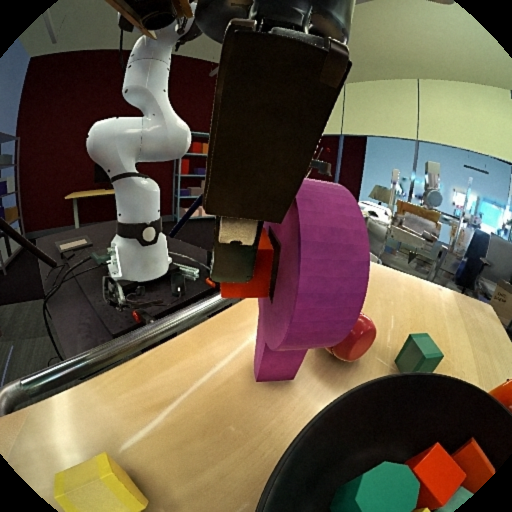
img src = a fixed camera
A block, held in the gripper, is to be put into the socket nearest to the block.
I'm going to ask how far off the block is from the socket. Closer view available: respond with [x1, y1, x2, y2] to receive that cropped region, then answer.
[210, 200, 370, 360]
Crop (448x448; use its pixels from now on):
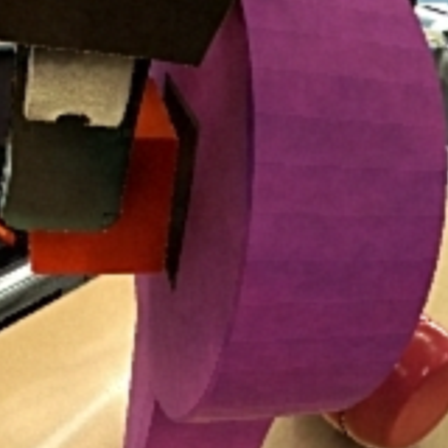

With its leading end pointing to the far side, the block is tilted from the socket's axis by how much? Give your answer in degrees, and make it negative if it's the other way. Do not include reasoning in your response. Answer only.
-2

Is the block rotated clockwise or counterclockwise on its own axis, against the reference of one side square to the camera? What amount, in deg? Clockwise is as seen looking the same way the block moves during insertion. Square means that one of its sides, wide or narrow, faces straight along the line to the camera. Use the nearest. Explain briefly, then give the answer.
Across its leading end, its midline runs from (155, 231) to (165, 103)
Square to the camera, that would run from (160, 243) to (159, 97)
So it's rolled about 29° clockwise
=> Clockwise, 29°

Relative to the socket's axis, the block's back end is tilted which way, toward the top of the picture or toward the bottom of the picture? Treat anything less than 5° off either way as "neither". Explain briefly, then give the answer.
Leading end at (160, 170)
10 mm back along its center line: (114, 171)
If it were straight, that would be at (114, 168)
The difference has a component of 2.5 px toward the bottom of the picture
At about 4.7 px/mm, that's 2.5 / 4.7 = 0.5 mm
Its back end leans asin(0.5 / 10) = 3° that way, so its leading end points toward the top of the picture
=> neither

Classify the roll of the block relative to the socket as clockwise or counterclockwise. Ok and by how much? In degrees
Clockwise, 5°
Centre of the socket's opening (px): (169, 174)
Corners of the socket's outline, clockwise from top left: (165, 79), (197, 130), (173, 282), (149, 206)
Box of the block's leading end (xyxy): [146, 75, 179, 275]
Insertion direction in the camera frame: [0.99, 0.05, 0.14]
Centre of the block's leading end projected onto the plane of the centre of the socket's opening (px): (171, 171)
